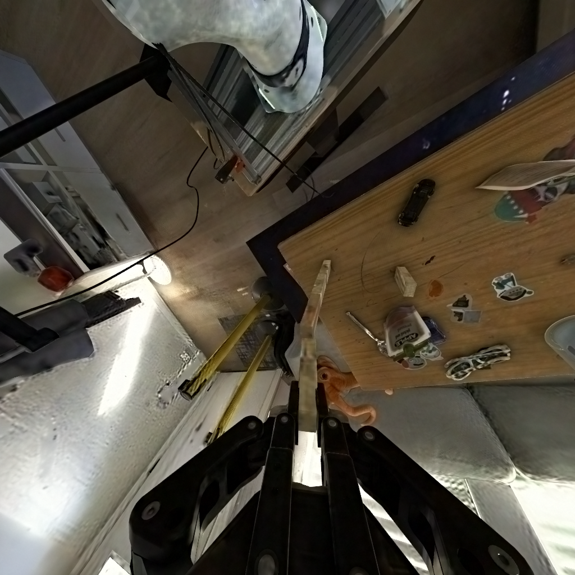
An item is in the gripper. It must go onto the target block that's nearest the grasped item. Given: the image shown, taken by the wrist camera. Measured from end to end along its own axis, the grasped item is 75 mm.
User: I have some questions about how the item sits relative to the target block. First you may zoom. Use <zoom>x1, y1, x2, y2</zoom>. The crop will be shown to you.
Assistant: <zoom>230, 300, 390, 460</zoom>
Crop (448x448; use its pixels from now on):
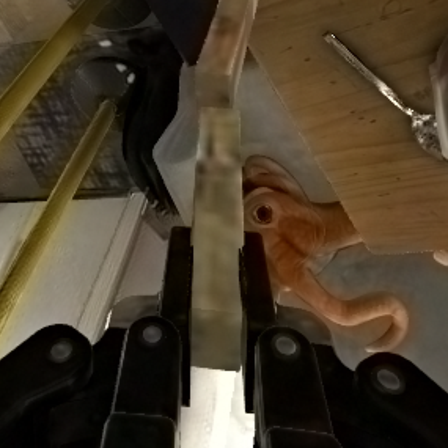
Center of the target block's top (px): x=212, y=95
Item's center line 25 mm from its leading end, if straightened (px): x=204, y=185
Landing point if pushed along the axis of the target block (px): x=226, y=99
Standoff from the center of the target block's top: 1.91 cm

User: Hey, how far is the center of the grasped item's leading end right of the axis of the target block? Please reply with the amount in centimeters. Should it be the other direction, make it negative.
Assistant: 0.61
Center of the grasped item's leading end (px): x=217, y=132
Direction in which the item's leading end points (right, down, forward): [0.11, -0.41, 0.91]
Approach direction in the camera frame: [0.29, -0.46, 0.84]

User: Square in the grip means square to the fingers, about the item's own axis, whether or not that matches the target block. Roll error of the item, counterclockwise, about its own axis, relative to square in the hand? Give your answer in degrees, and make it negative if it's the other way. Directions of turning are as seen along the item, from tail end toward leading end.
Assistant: -1.5

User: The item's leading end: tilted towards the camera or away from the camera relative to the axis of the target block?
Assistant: Away

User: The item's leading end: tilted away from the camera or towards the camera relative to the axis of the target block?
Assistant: Away

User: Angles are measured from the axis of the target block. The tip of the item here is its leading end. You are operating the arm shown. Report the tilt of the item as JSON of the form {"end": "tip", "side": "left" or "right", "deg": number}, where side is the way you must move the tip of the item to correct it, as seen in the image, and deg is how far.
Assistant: {"end": "tip", "side": "right", "deg": 9.4}

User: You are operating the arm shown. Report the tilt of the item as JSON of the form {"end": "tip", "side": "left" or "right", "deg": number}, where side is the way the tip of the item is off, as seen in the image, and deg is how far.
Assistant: {"end": "tip", "side": "left", "deg": 9.4}

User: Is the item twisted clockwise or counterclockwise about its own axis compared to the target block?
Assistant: Clockwise
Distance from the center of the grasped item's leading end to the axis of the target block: 0.62 cm
